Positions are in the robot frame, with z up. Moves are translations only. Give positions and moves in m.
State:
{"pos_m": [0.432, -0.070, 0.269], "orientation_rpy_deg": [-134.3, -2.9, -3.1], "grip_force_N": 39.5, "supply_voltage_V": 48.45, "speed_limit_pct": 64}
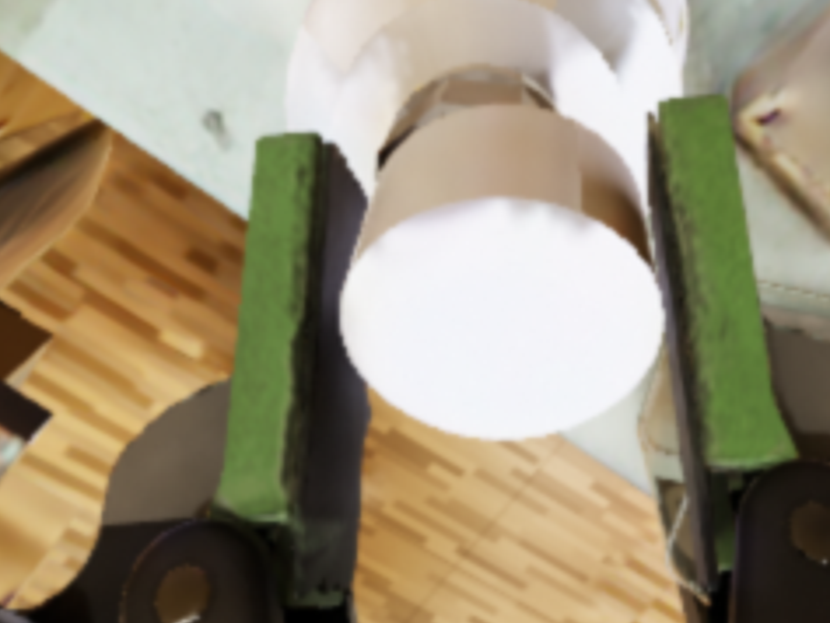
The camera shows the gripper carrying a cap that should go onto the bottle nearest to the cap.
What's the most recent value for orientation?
[-134.3, -2.9, -3.1]
